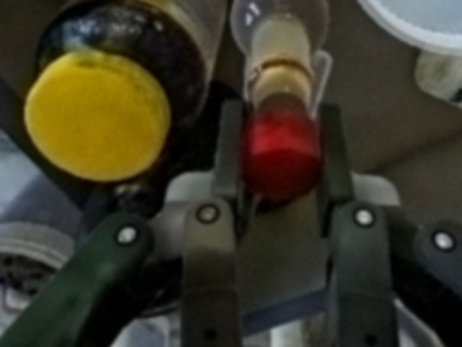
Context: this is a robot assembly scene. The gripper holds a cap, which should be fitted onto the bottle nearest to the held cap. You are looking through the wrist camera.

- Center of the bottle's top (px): (281, 114)
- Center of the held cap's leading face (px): (281, 137)
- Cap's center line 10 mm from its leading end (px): (281, 163)
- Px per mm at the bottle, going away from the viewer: 2.4
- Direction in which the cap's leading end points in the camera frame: [0.01, -0.71, 0.70]
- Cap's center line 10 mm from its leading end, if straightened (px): (282, 157)
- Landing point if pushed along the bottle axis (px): (280, 102)
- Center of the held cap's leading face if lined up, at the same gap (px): (282, 150)
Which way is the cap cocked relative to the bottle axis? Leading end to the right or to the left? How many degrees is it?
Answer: 1° right
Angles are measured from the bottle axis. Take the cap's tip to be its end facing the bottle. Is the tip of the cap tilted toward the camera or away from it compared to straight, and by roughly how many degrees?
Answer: Toward the camera, 13°
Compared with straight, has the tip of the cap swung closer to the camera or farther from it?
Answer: closer
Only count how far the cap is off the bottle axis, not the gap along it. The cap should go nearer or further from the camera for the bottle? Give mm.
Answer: Further, 4.7 mm.
